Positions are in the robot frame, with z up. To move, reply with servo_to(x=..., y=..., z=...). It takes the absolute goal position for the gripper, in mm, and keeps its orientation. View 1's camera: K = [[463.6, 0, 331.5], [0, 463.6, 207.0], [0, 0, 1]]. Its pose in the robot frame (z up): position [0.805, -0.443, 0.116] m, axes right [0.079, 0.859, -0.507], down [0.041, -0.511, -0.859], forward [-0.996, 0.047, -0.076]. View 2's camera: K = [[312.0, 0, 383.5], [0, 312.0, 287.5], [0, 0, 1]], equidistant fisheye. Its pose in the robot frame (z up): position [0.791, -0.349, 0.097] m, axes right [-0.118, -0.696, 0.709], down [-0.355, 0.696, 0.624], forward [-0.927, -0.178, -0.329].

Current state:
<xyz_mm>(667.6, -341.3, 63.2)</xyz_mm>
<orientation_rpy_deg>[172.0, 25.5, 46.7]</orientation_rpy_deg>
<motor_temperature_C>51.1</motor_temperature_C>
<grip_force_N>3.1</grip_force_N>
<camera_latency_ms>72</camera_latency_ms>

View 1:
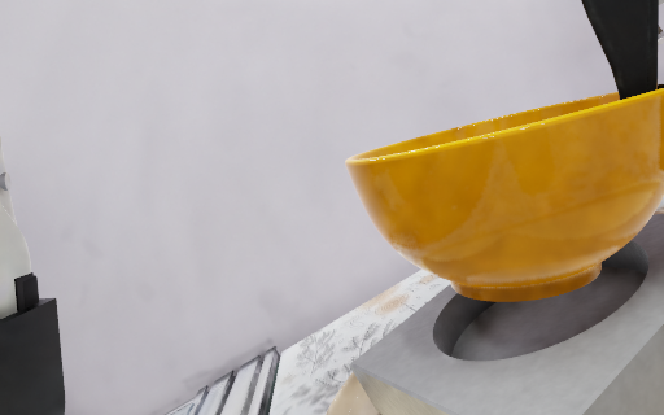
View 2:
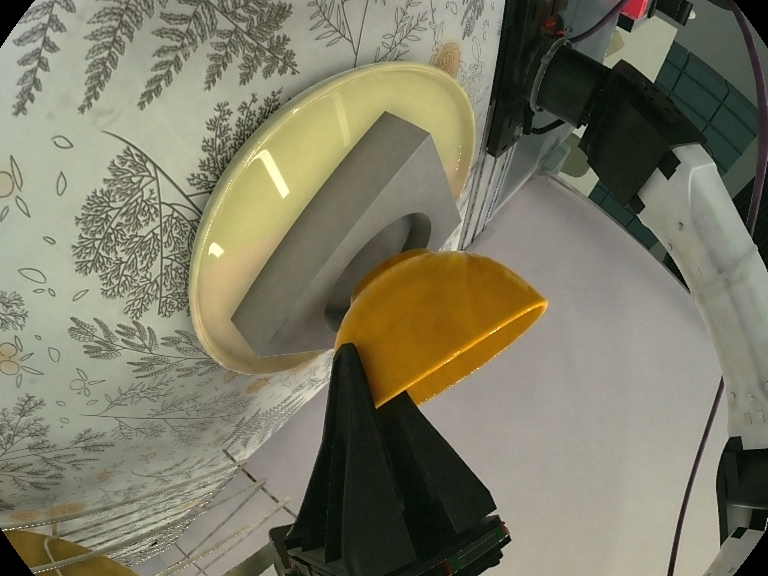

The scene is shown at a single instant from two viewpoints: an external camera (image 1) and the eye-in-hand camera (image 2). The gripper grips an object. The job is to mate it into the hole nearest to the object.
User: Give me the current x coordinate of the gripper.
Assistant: 667.6

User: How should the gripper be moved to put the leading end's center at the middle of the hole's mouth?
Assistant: servo_to(x=662.5, y=-340.7, z=53.2)

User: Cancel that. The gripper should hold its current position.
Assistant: servo_to(x=667.6, y=-341.3, z=63.2)
